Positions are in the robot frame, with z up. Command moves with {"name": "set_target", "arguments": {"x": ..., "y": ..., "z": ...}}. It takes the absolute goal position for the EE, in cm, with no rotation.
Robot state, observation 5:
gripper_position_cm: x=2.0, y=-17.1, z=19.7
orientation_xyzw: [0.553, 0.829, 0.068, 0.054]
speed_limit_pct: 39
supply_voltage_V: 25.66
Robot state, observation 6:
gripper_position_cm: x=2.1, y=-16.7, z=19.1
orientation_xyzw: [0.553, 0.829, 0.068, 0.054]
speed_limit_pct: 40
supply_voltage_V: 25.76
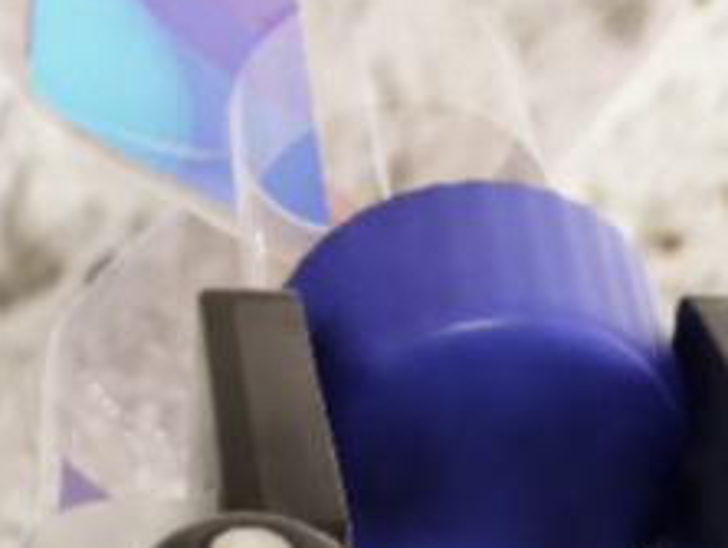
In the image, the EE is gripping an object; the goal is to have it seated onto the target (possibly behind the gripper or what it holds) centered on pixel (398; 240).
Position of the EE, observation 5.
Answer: x=2.0, y=-17.1, z=19.7
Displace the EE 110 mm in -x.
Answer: {"name": "set_target", "arguments": {"x": -8.9, "y": -16.7, "z": 19.1}}
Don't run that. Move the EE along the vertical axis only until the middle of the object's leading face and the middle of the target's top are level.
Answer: {"name": "set_target", "arguments": {"x": 2.1, "y": -16.7, "z": 18.1}}
